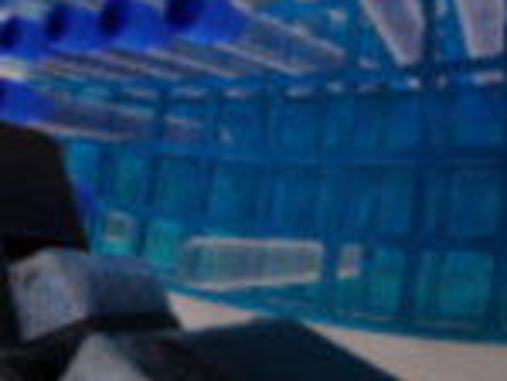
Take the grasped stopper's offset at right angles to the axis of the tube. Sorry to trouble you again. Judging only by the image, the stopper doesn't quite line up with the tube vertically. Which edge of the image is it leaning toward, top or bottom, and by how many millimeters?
Top, 9.4 mm

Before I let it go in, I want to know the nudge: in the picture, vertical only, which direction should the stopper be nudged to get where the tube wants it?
Down

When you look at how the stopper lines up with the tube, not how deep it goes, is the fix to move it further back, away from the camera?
No
